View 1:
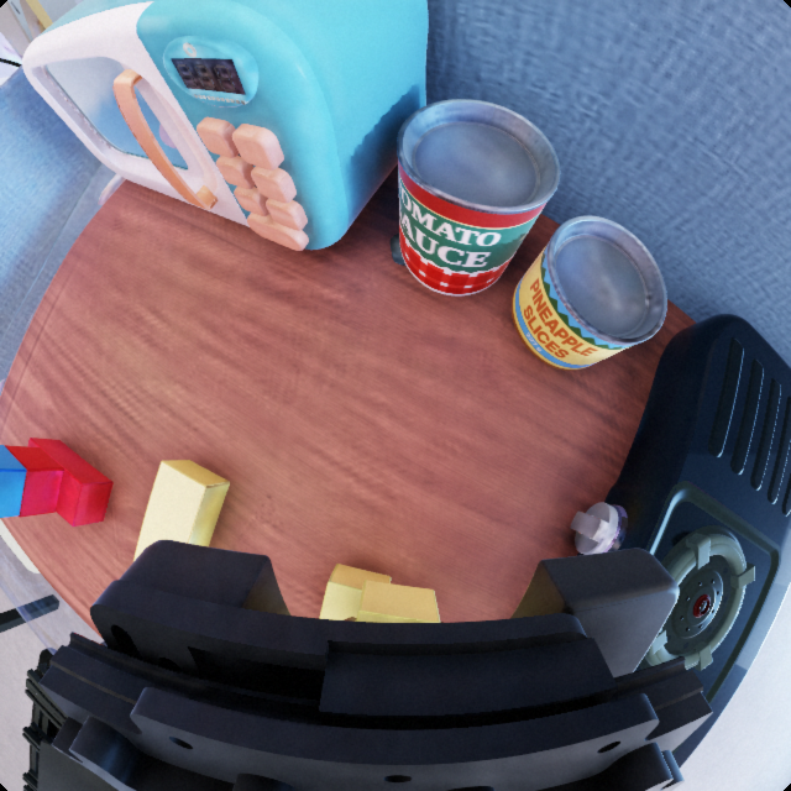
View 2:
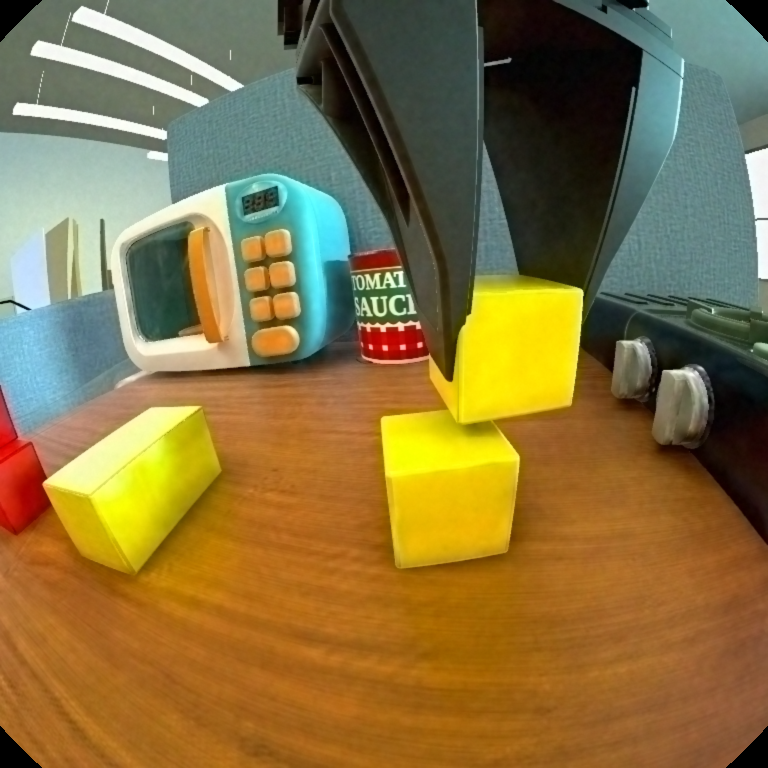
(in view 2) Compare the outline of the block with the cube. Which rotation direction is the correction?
Clockwise
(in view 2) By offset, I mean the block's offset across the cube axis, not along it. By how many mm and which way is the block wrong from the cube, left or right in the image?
14 mm right
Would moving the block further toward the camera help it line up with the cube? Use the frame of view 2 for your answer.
Yes
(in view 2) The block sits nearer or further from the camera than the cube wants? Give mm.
Further, 14 mm.
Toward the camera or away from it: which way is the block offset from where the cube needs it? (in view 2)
Away
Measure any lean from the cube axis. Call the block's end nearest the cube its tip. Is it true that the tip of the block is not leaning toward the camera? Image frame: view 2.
Yes
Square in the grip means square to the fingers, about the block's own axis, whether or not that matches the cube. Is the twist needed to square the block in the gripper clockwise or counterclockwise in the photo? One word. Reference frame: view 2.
counterclockwise
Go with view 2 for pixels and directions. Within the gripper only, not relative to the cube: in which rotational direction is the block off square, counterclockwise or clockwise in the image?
Clockwise
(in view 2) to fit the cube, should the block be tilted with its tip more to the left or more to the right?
right
